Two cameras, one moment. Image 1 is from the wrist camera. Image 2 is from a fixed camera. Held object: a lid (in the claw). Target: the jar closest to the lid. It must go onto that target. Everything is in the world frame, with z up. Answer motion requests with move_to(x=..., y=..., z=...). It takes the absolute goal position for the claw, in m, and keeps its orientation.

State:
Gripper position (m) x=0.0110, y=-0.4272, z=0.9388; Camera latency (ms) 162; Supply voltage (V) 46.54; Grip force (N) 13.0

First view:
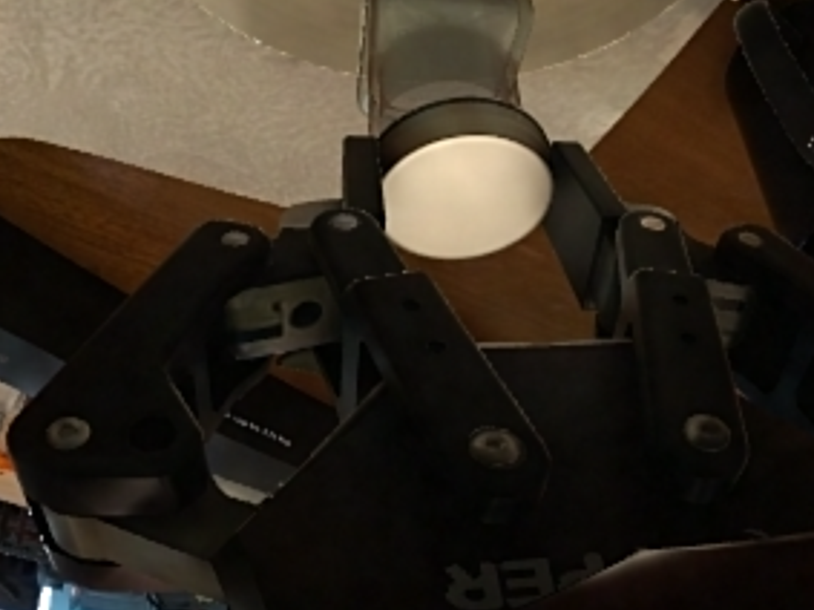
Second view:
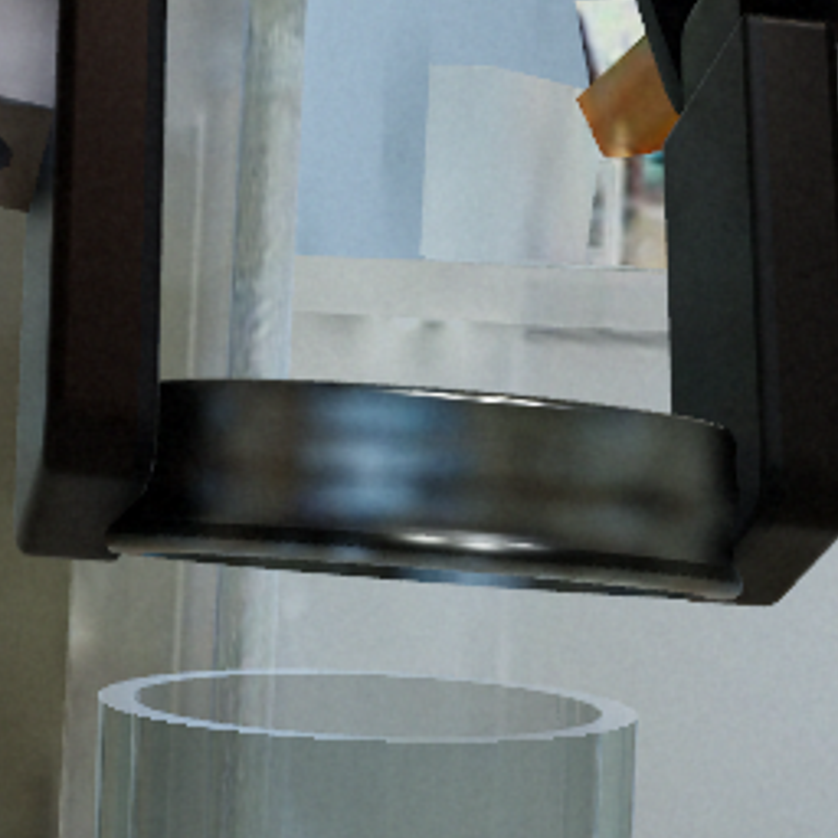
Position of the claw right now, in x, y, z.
x=0.0110, y=-0.4272, z=0.9388
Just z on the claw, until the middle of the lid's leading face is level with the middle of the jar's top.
move_to(x=0.0110, y=-0.4272, z=0.9297)
